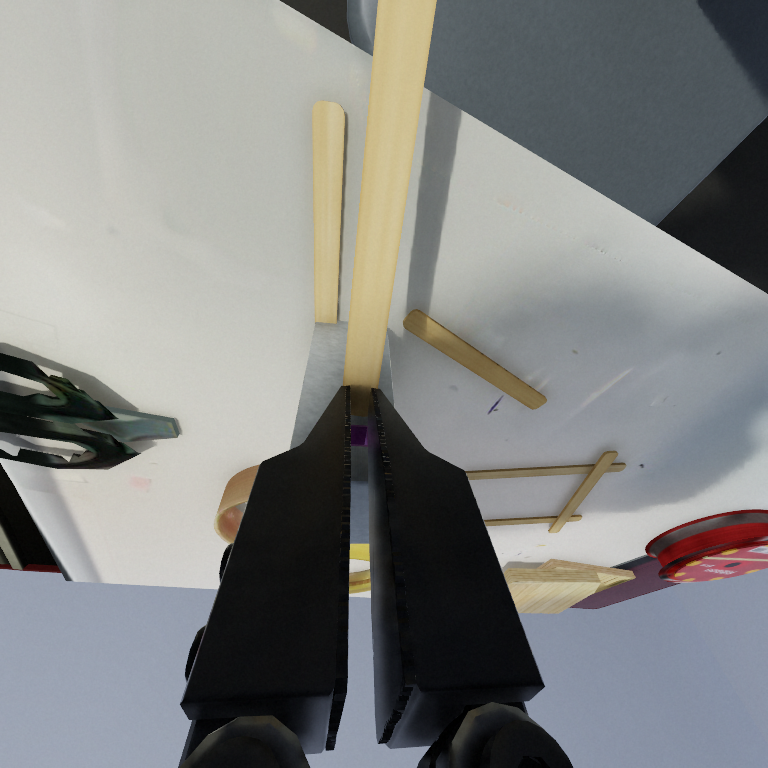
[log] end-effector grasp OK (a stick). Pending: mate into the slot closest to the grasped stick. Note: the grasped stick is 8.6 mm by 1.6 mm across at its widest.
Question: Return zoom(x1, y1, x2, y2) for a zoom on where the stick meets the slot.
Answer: zoom(250, 310, 450, 510)
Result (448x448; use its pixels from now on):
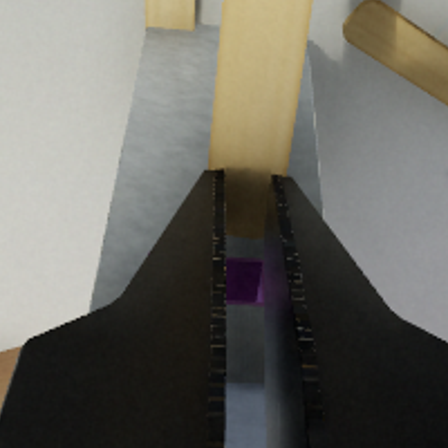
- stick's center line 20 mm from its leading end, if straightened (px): (256, 94)
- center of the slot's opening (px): (209, 279)
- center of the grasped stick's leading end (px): (240, 233)

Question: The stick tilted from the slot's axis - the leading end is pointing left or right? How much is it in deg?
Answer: left, 1°

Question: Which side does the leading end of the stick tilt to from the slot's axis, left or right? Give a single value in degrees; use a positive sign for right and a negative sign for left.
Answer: -1
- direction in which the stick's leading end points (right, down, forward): [-0.14, 0.87, 0.47]

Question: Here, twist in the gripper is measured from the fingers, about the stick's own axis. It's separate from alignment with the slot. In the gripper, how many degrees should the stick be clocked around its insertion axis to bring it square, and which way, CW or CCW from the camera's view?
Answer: 7° CCW

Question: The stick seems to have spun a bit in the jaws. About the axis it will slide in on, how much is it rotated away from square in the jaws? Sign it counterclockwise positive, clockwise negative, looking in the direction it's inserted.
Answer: -7°

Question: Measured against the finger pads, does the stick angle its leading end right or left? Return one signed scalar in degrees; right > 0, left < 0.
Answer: -1

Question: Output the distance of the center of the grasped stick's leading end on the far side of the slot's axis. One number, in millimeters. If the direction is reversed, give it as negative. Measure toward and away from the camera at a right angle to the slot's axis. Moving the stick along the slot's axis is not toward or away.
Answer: -0.3

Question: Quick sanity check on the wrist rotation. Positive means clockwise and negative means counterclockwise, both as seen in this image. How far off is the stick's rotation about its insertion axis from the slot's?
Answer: 7°

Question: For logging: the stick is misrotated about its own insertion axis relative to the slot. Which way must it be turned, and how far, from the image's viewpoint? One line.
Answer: counterclockwise 7 degrees

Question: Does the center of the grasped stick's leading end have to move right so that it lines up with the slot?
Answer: no

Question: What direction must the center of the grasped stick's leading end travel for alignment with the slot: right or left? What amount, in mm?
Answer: left, 3.1 mm
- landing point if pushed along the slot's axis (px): (234, 282)

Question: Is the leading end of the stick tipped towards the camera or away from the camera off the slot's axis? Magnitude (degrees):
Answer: towards, 14°
